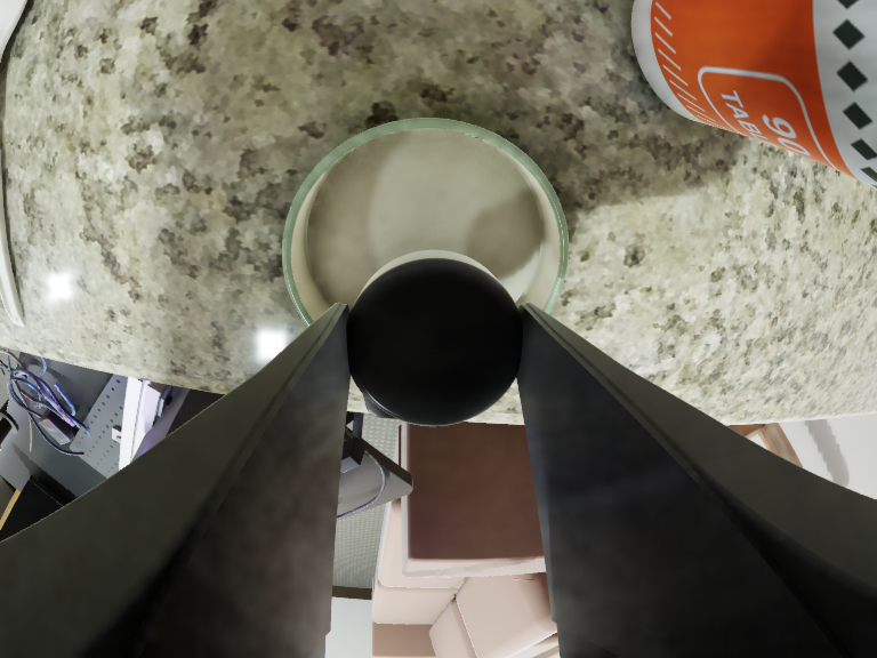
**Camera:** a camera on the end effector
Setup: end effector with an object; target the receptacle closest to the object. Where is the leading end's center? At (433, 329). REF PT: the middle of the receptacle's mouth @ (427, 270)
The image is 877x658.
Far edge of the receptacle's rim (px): (437, 376)
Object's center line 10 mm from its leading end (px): (434, 345)
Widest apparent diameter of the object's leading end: 160 px
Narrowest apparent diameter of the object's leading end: 149 px
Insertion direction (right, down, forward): [-0.06, -0.56, 0.82]
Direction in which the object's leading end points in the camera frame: [-0.04, -0.35, 0.93]
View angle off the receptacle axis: 26 deg
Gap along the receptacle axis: 7 mm
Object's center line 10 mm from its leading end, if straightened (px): (435, 354)
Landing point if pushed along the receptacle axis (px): (431, 314)
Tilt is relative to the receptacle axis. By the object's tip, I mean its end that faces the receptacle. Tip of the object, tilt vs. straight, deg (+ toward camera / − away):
-14°
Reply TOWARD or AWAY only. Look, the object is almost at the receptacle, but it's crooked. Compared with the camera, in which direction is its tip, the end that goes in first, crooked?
AWAY
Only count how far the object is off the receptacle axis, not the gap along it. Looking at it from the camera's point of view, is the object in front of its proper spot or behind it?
behind
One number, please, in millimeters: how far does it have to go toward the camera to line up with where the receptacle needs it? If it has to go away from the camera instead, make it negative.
+13 mm
